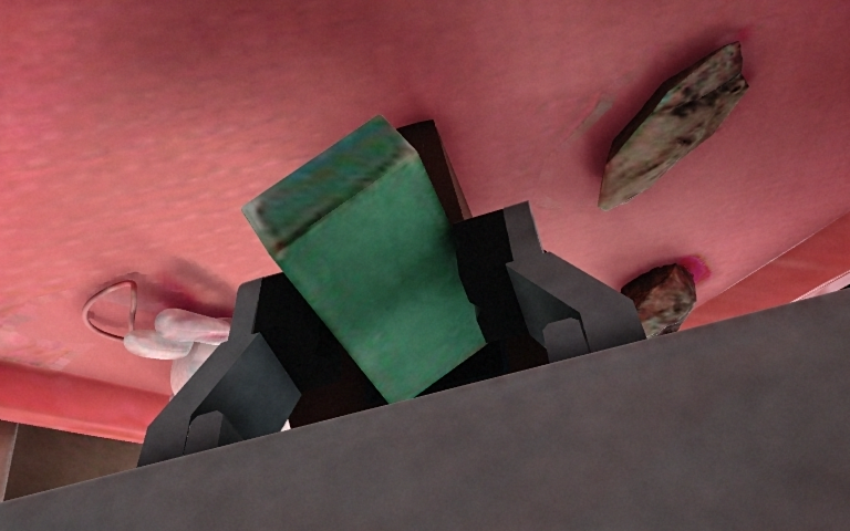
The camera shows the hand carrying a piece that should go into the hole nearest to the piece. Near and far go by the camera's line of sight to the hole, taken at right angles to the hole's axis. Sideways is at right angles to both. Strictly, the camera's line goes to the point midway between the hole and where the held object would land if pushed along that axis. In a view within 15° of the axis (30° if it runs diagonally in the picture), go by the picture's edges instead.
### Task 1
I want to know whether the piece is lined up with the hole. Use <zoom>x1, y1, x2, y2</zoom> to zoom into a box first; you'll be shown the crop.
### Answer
<zoom>250, 80, 650, 480</zoom>
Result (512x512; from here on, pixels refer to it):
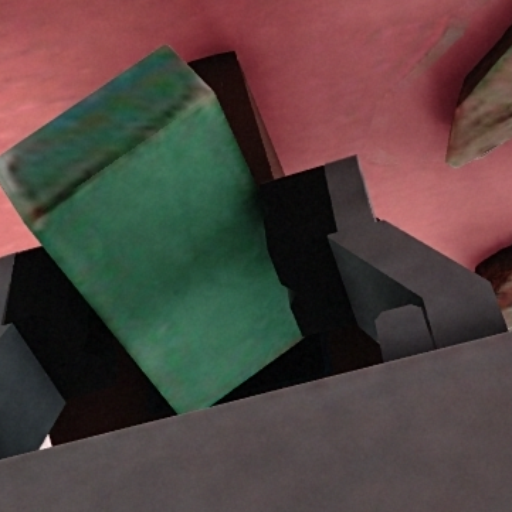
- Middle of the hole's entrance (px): (234, 353)
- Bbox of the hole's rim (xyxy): [151, 297, 325, 409]
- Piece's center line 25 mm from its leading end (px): (189, 277)
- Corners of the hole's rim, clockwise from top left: (151, 335), (313, 297), (325, 372), (155, 409)
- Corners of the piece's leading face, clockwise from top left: (150, 371), (280, 279), (321, 327), (186, 425)
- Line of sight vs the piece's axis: 32°
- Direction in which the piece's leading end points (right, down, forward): [0.29, 0.55, 0.79]
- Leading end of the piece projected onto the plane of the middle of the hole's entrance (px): (236, 353)
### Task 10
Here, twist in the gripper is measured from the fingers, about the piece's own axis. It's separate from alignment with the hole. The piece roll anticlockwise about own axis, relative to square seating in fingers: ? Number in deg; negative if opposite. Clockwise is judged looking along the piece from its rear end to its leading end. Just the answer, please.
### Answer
25
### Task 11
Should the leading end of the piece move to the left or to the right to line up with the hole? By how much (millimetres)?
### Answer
0.3 mm left
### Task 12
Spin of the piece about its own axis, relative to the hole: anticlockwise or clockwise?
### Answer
Anticlockwise
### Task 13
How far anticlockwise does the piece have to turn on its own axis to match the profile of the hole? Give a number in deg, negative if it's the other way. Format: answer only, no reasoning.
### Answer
-27
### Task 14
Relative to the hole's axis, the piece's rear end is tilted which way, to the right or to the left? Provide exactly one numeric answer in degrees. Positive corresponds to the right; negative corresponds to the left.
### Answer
0
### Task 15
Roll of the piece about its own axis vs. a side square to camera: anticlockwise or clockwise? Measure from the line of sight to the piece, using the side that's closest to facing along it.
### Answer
Anticlockwise
